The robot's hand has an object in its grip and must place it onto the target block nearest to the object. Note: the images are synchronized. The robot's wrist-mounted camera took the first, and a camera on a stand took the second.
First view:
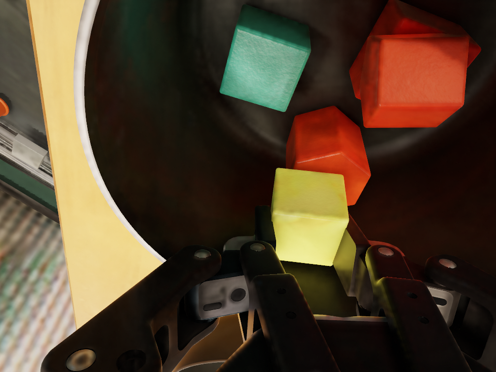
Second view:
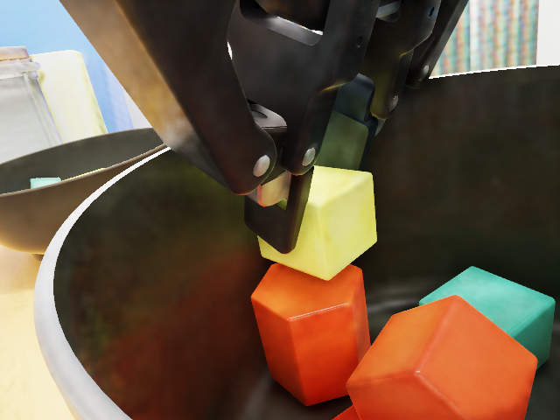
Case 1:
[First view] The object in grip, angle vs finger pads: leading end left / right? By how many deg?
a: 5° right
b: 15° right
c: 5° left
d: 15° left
a

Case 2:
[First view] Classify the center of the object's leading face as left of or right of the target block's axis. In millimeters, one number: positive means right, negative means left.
-11.2

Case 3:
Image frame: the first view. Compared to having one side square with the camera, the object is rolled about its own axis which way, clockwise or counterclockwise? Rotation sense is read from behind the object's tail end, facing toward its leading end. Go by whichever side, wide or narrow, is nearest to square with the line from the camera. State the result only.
Clockwise

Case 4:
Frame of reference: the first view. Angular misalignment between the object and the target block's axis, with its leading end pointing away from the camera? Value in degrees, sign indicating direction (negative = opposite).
1

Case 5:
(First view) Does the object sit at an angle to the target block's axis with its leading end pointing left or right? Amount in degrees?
Right, 1°
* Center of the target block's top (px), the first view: (326, 184)
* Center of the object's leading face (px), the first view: (304, 195)
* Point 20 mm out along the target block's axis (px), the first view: (330, 215)
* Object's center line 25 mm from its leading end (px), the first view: (304, 236)
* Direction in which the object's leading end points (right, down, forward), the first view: [0.11, -0.69, 0.72]
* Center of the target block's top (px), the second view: (306, 281)
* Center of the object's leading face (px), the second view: (318, 250)
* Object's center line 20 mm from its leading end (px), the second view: (312, 201)
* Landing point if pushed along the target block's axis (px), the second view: (321, 265)
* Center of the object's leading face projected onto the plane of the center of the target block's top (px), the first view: (303, 185)
